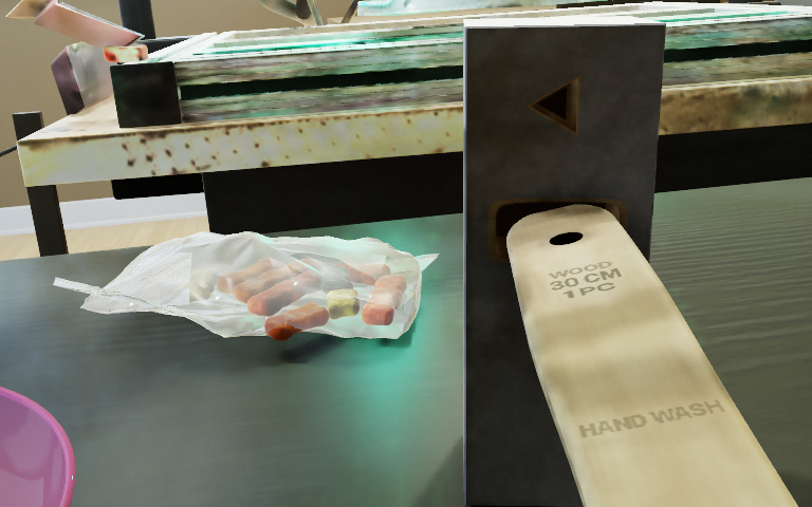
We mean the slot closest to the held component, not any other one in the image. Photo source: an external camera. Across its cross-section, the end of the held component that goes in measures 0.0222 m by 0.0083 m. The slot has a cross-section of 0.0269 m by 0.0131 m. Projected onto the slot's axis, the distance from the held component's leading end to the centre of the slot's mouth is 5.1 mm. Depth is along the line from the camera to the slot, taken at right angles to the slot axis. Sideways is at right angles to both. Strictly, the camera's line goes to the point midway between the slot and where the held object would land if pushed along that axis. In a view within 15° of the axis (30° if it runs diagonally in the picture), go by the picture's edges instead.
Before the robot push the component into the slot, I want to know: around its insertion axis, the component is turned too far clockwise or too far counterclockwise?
Too far counterclockwise
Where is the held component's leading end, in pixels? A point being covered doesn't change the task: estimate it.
(554, 224)
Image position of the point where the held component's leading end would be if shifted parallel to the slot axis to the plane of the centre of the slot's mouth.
(551, 218)
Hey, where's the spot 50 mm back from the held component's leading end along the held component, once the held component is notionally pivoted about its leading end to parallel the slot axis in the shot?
(589, 309)
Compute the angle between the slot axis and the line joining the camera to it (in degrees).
17°
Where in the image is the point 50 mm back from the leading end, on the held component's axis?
(594, 308)
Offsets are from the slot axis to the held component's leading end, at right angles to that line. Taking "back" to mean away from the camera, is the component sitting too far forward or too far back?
too far forward
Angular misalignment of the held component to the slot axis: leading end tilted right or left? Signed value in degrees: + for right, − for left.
-1
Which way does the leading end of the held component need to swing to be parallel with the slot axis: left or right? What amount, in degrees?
right, 1°
